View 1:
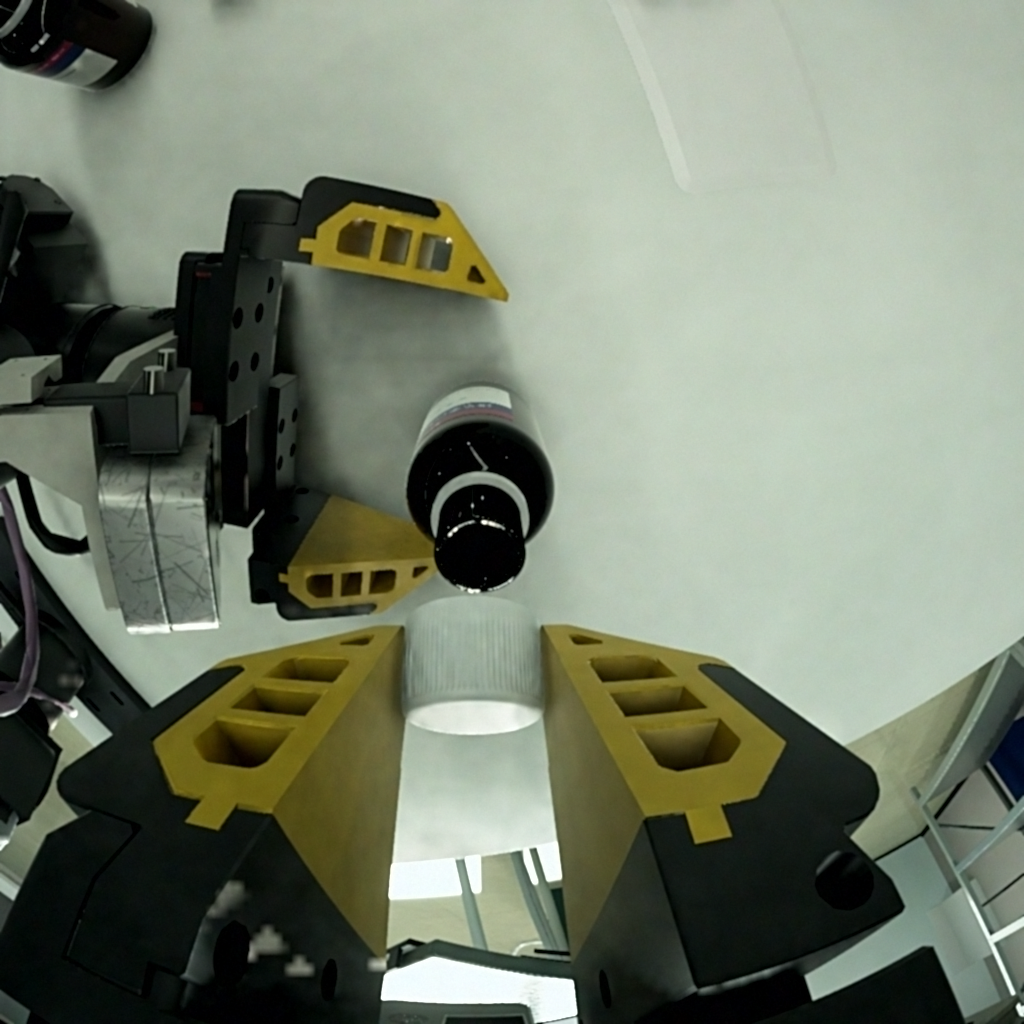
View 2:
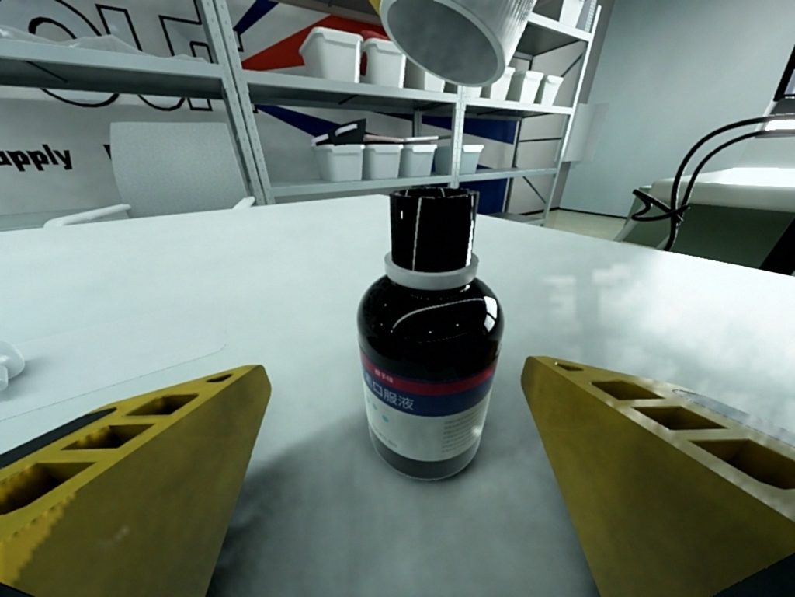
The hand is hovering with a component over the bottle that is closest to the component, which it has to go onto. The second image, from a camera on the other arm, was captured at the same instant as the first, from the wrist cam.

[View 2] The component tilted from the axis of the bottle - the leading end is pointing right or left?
Left

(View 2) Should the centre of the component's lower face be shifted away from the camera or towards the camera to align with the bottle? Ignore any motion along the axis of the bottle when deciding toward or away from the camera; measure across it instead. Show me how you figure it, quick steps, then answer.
View 2: leading end at (442,48), bottle at (433,192)
View 1: leading end at (472,627), bottle at (479,555)
Let g be the gap along the axis, d the offset away from view 2's camera, and s the offset to the right in view 2
s ≈ 0.5 mm
In view 2 it looks 27.2 mm out along the axis: 0.99 g + 0.11 d = 27.2
In view 1 it looks -1.6 mm across the axis (right is positive): 0.94 d - 0.33 s = -1.6
Solving: g = 27.6 mm, d = -1.5 mm
Answer: Away

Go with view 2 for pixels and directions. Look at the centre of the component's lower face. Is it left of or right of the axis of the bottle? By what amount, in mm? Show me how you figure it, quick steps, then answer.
Leading end at (442,48), bottle at (433,192)
Gap along the axis ≈ 27.6 mm
Pushed straight on, it lands at (435,192)
Its miss has a component of 2.1 px right
Scale that way ≈ 3.88 px/mm
Offset = 2.1 / 3.88 = 0.5 mm
Answer: 0.5 mm right

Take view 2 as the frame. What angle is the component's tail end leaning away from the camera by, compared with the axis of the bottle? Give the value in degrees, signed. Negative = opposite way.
9
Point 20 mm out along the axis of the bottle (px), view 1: (479,604)
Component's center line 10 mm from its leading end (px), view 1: (472,672)
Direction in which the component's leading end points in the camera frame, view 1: [-0.05, -0.78, 0.62]
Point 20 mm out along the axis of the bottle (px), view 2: (437,96)
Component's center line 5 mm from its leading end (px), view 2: (453,17)
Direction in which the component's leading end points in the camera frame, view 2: [-0.37, 0.86, 0.36]
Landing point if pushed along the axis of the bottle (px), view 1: (473,555)
